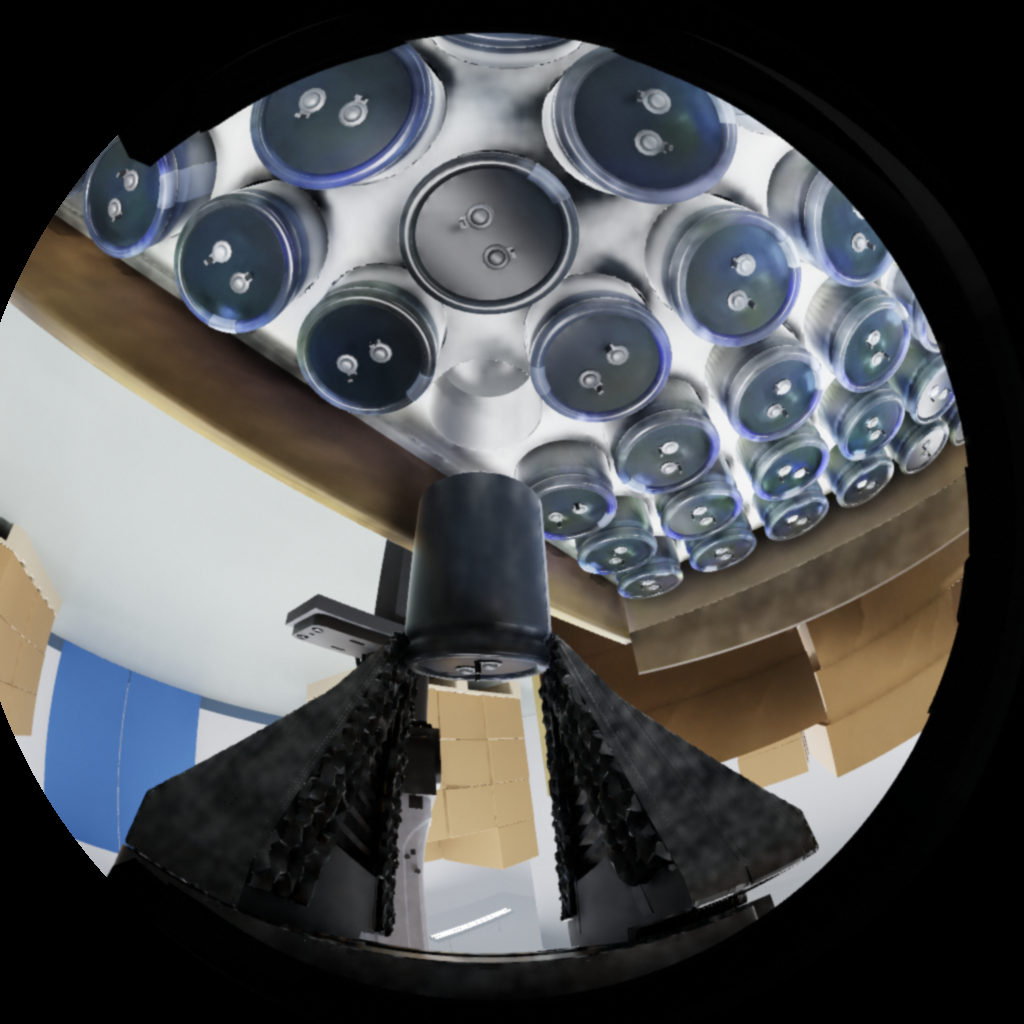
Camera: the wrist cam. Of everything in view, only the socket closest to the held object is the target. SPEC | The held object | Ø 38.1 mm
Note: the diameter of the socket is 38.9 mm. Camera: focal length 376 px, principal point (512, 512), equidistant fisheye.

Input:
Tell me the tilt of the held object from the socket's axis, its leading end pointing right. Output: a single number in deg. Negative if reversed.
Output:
0

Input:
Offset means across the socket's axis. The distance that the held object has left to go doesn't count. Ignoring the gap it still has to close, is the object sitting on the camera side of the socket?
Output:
No

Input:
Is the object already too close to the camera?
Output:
No

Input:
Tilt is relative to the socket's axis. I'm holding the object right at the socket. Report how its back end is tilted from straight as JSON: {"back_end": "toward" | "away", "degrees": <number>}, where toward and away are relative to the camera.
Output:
{"back_end": "away", "degrees": 2}

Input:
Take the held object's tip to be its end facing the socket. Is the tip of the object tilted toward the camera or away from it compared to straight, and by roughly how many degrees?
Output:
Toward the camera, 2°
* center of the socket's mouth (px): (484, 409)
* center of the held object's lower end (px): (480, 508)
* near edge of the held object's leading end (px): (482, 468)
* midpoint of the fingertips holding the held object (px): (478, 652)
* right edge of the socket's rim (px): (542, 412)
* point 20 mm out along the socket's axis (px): (482, 450)
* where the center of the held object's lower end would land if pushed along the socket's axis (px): (483, 439)
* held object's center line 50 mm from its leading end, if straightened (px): (476, 669)
